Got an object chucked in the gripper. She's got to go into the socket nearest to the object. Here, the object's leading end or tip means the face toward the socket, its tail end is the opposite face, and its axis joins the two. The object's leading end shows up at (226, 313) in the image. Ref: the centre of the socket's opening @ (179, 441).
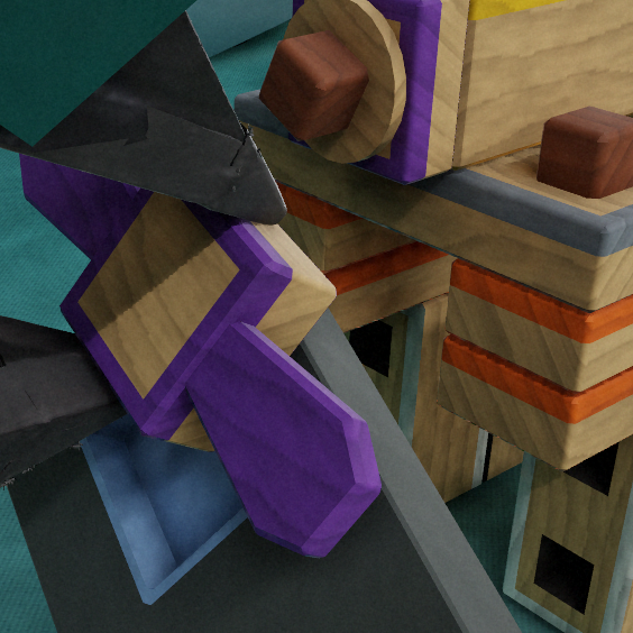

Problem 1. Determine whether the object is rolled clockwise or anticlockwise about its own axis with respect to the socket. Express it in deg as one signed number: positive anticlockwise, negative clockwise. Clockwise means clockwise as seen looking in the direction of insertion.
9
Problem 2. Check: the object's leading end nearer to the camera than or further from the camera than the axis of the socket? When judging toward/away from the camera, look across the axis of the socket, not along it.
Nearer
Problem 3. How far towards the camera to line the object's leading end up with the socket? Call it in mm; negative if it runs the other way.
-4
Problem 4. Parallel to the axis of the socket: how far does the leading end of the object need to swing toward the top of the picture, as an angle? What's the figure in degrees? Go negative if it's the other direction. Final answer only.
0
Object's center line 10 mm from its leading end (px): (181, 297)
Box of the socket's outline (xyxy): [81, 292, 296, 593]
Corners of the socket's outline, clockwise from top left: (208, 292), (296, 459), (149, 593), (81, 426)
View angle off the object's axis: 45°
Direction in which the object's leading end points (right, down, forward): [0.69, 0.20, 0.70]
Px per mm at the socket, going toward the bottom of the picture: 6.4
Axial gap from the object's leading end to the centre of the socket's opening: 2 mm
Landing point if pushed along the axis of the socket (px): (236, 317)
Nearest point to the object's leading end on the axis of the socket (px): (168, 438)
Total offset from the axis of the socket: 21 mm
